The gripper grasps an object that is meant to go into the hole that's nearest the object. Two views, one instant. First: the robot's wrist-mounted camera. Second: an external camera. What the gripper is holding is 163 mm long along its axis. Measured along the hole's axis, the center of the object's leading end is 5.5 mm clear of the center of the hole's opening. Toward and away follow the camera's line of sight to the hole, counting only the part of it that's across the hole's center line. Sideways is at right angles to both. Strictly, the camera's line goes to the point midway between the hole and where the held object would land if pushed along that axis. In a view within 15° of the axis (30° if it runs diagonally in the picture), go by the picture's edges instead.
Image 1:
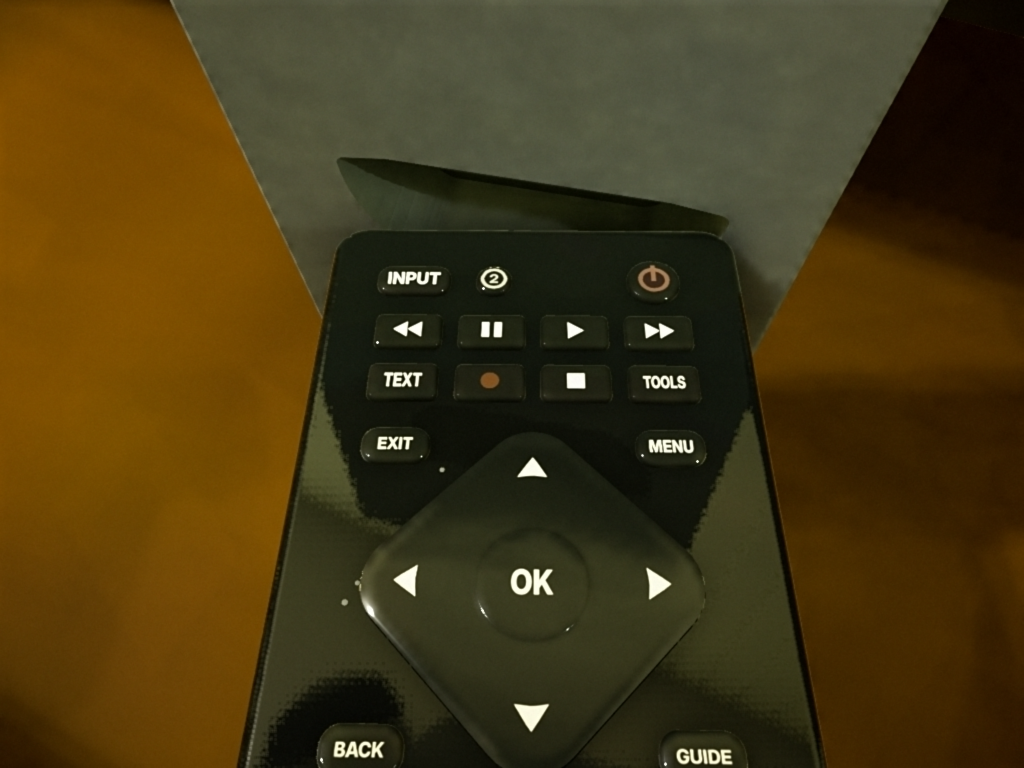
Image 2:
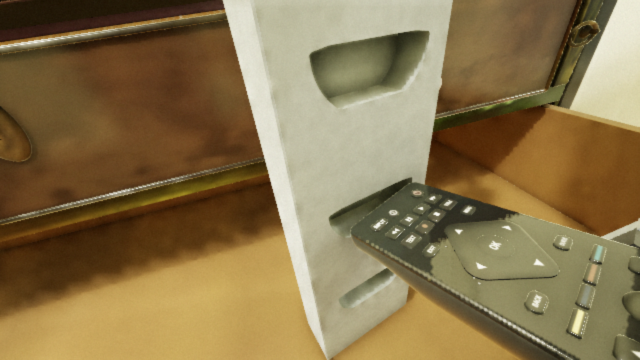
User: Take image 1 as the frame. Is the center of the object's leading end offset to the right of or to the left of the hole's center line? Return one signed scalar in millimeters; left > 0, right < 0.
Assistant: -2.4

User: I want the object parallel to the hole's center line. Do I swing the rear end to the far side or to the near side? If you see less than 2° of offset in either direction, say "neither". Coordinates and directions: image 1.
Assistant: Far side

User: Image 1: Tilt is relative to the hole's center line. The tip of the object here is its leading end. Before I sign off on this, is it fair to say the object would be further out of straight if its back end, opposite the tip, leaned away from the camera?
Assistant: No

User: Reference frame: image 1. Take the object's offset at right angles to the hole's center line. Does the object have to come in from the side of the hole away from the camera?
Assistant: Yes

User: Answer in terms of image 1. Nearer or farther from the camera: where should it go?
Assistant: nearer

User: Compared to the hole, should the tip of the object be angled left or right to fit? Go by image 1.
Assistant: Right.

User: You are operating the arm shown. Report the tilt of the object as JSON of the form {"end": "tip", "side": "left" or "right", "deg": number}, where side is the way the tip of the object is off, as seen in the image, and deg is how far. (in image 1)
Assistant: {"end": "tip", "side": "left", "deg": 10}

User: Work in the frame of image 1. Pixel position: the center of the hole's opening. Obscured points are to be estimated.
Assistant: (527, 231)

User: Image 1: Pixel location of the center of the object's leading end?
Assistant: (532, 272)

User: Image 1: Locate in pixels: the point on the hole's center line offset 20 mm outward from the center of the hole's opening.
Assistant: (497, 344)

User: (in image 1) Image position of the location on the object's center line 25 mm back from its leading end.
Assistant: (532, 416)

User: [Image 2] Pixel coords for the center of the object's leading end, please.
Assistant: (383, 216)

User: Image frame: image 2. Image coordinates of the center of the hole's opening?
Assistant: (373, 209)

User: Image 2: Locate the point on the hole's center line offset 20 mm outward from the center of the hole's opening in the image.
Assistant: (400, 231)

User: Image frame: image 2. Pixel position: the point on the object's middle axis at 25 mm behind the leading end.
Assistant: (427, 236)

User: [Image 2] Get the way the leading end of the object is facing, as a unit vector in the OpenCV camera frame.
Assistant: [-0.64, -0.27, 0.72]

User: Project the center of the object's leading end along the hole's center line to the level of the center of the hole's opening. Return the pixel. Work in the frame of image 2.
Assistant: (376, 211)

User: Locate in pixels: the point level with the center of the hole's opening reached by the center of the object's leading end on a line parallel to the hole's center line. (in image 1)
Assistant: (540, 243)

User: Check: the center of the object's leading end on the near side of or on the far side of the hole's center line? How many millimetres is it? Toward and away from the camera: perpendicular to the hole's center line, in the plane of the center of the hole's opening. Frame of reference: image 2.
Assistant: 3.1 mm to the far side

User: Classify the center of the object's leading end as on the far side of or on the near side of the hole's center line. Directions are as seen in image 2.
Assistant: Far side
